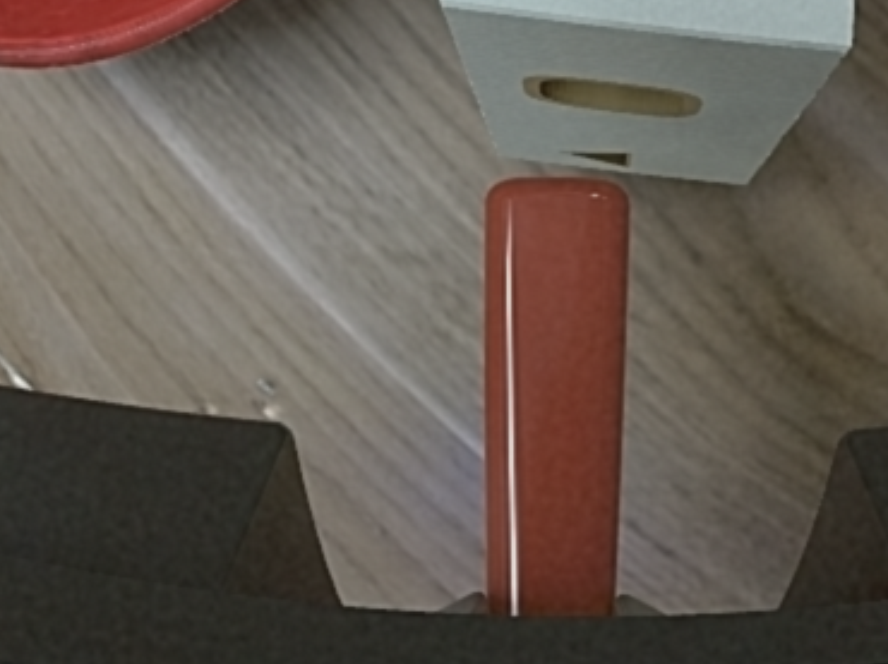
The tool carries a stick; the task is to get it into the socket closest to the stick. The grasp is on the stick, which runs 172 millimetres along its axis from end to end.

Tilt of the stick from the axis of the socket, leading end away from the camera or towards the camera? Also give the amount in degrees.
3° away
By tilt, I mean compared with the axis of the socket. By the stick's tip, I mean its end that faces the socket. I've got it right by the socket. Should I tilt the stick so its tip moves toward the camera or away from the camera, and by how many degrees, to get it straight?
Tip toward the camera, 3°
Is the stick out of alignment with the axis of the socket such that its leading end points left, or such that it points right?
Left
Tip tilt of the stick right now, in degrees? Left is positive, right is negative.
+7°
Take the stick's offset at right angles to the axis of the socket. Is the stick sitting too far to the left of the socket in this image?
Yes
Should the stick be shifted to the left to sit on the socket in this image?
No
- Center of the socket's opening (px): [611, 97]
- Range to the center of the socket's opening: 16.6 cm
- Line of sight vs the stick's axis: 78°
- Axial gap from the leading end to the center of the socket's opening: 0.0130 m
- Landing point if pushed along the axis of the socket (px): [570, 91]
